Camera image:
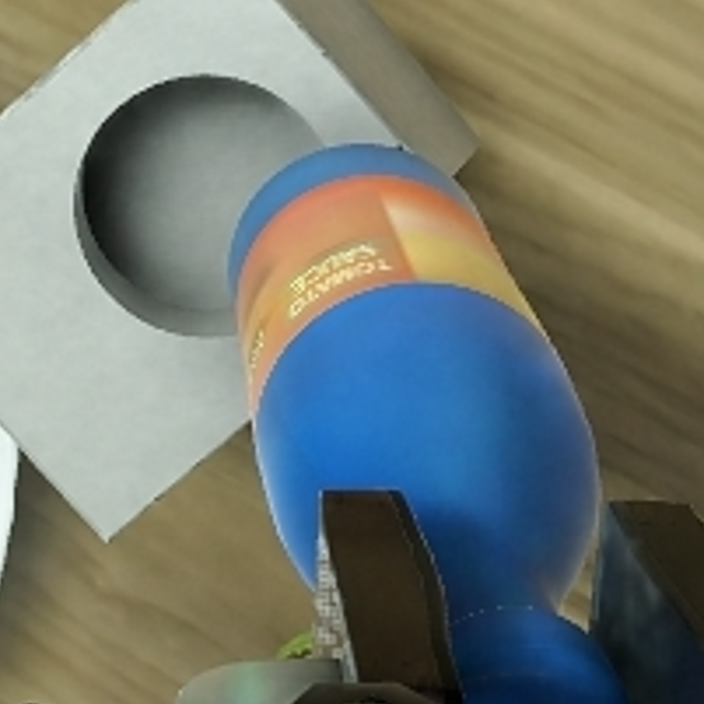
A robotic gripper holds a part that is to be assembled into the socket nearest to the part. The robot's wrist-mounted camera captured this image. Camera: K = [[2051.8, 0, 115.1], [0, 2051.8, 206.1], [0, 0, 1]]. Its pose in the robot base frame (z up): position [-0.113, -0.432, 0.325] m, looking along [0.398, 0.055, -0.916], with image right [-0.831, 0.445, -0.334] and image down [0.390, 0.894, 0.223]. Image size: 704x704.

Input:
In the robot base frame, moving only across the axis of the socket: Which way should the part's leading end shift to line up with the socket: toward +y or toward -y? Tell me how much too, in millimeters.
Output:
14.3 mm -y
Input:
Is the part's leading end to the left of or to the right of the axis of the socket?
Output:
right
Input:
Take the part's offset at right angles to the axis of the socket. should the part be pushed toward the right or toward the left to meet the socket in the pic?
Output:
toward the left
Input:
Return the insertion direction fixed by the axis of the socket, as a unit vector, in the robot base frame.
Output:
[0.31, -0.06, -0.95]
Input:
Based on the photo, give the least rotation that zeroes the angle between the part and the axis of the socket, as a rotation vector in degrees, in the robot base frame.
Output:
[9, -2, 3]
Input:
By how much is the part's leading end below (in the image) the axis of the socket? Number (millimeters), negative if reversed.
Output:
+6.5
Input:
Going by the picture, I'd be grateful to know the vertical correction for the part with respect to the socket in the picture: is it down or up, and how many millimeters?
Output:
Up, 6.5 mm
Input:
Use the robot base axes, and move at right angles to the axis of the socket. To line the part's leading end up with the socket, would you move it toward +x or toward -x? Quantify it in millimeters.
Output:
13.1 mm +x
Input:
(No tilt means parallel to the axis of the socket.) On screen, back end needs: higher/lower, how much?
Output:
Higher, 10°
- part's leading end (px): (357, 265)
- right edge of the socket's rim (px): (340, 208)
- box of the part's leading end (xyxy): [227, 140, 487, 386]
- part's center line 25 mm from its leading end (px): (383, 339)
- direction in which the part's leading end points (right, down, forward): [-0.01, -0.31, 0.95]
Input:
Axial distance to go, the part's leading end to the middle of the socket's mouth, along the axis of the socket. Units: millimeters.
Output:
Can't tell exactly from nearly end-on: about 0 to 10 mm. A look from the side would settle it.
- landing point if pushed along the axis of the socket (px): (354, 259)
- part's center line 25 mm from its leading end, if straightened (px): (375, 303)
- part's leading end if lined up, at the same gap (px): (206, 213)
